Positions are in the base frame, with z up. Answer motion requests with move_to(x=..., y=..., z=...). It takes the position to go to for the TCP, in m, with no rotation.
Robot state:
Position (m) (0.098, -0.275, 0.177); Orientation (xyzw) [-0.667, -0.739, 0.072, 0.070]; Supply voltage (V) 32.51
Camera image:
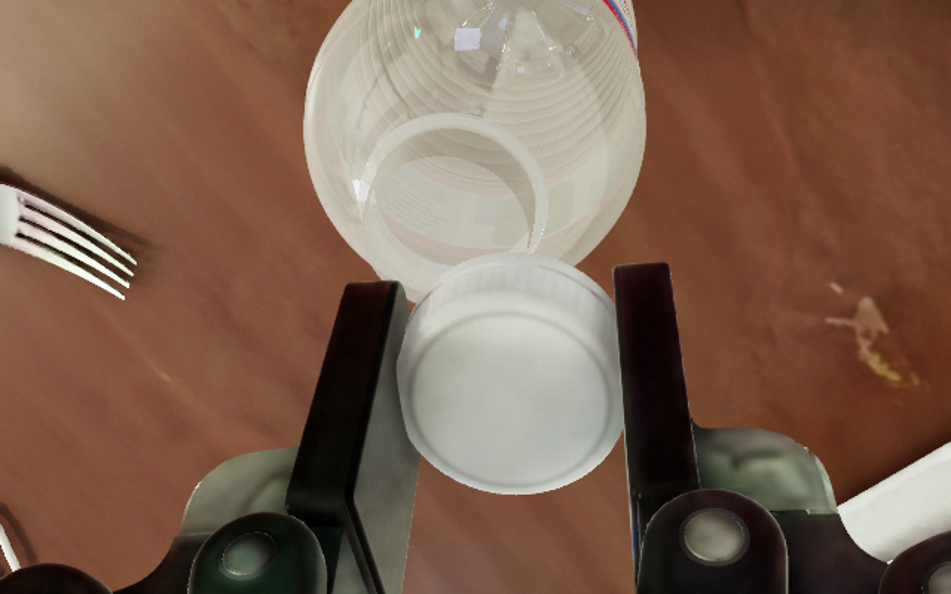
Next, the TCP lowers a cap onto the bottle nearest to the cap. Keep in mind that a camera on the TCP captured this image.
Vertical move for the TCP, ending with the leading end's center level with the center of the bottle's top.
move_to(x=0.098, y=-0.275, z=0.153)
